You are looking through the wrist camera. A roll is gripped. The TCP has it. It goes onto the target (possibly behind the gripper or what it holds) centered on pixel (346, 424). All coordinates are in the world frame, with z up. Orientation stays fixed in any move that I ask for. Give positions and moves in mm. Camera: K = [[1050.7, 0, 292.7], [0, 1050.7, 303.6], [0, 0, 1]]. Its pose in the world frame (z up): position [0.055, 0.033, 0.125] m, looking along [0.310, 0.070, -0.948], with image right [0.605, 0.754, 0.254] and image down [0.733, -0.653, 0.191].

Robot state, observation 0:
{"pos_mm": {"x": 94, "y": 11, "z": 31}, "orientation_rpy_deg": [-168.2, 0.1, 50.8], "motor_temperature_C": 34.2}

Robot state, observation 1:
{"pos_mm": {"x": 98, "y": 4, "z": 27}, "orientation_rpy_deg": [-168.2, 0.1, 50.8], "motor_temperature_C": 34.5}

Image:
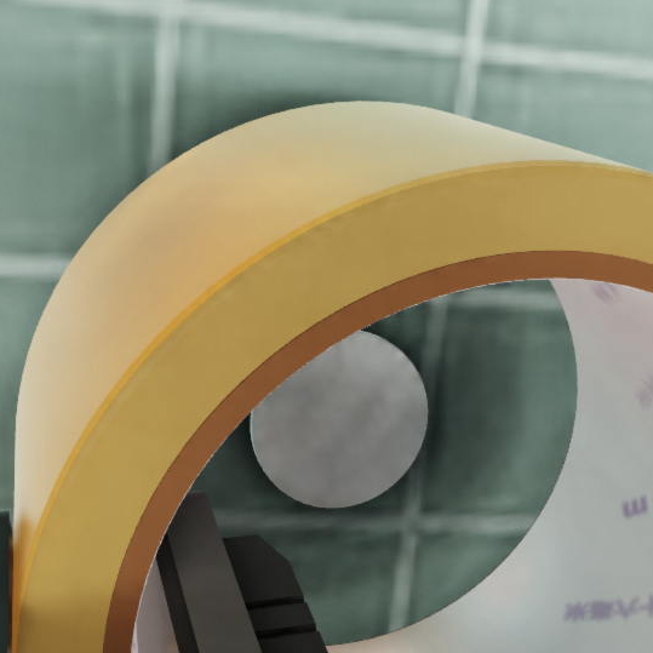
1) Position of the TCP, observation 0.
{"x": 94, "y": 11, "z": 31}
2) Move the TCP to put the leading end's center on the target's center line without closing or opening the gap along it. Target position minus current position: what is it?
{"x": 3, "y": 0, "z": 0}
